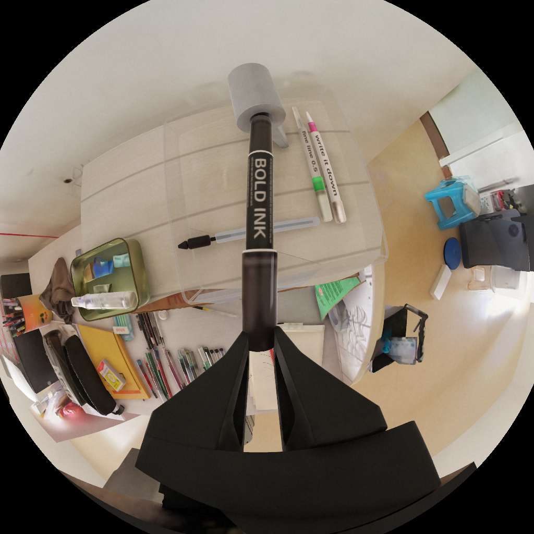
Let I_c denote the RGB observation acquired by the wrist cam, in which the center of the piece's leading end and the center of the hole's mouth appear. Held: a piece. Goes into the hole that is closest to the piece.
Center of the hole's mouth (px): [261, 120]
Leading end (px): [261, 120]
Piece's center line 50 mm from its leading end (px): [260, 181]
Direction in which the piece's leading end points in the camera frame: [0.00, -1.00, 0.02]
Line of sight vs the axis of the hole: 51.3°
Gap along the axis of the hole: 4.6 mm
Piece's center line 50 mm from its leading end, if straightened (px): [278, 182]
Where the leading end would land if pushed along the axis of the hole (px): [260, 115]
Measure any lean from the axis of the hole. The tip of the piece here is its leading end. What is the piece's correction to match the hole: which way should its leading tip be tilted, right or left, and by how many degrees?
Left, 11.5 degrees
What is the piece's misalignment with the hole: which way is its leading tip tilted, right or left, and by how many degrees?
Right, 11.5 degrees
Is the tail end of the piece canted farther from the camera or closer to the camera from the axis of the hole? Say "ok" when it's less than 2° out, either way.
Closer
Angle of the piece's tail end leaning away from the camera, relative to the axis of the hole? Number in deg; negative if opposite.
-5.3
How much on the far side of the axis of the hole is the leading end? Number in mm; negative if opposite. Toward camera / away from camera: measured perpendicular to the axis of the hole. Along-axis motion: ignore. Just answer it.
-5.7
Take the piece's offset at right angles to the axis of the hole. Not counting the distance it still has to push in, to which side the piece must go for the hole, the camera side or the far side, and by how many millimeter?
To the far side, 5.7 mm.
